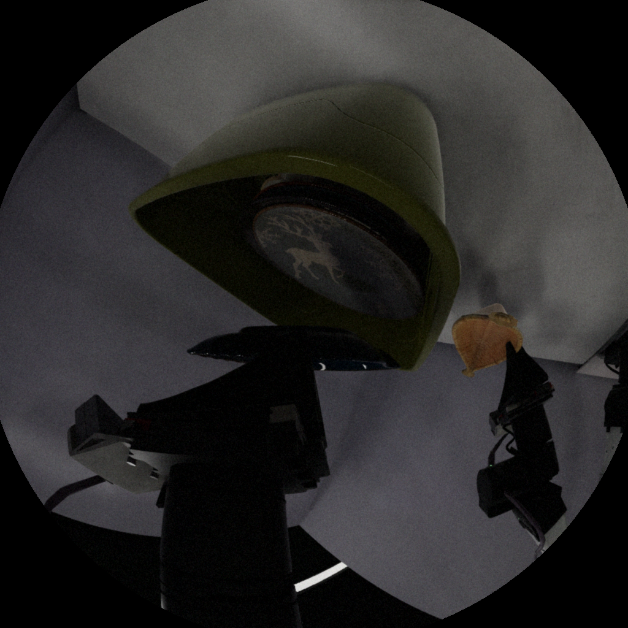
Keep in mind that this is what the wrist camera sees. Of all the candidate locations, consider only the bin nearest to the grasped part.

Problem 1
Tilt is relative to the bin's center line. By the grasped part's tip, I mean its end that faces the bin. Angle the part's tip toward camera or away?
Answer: toward
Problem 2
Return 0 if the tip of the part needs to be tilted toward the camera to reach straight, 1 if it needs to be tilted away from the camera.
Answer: 0
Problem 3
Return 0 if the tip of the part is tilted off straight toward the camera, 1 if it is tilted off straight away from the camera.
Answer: 1
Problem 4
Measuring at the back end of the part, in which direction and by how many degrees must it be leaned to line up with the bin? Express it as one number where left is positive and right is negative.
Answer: +20°
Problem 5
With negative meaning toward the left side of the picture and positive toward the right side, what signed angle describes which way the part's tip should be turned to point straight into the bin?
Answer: +20°
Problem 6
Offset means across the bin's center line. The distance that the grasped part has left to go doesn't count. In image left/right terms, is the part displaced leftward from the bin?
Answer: No
